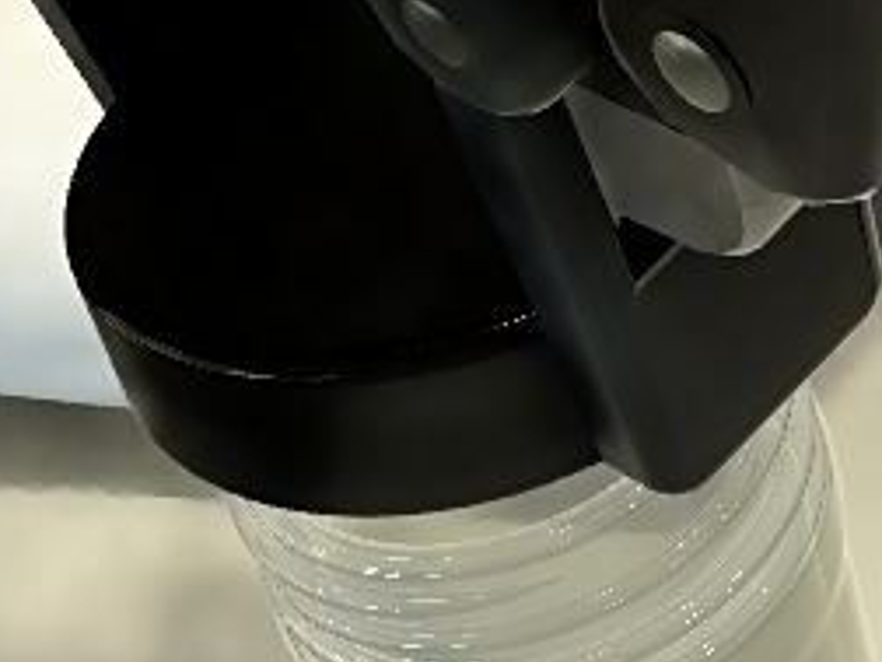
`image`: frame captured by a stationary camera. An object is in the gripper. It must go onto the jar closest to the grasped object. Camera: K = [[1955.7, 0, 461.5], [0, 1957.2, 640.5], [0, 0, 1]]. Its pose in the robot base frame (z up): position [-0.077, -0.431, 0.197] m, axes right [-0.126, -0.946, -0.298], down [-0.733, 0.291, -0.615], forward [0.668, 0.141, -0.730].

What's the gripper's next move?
Tilt the object's back end 5° left, pivoting on its lower end. Then slide it straight on.
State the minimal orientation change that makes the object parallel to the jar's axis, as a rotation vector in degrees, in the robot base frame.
[-5, 0, 0]
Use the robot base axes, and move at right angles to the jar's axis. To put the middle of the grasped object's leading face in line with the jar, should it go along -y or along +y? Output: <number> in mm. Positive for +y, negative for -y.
-0.3
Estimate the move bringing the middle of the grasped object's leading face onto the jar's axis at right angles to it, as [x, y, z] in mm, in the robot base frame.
[-0.2, -0.3, 0.0]
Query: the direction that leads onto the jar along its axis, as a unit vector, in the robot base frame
[0.00, 0.00, -1.00]
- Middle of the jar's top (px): (482, 356)
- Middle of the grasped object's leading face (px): (444, 272)
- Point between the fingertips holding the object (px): (495, 259)
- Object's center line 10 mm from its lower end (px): (413, 159)
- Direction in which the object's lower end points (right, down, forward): [0.21, 0.64, 0.74]
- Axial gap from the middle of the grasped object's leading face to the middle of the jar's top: 8.5 mm
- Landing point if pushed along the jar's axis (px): (478, 355)
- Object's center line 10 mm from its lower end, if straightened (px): (401, 163)
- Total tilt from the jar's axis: 5°
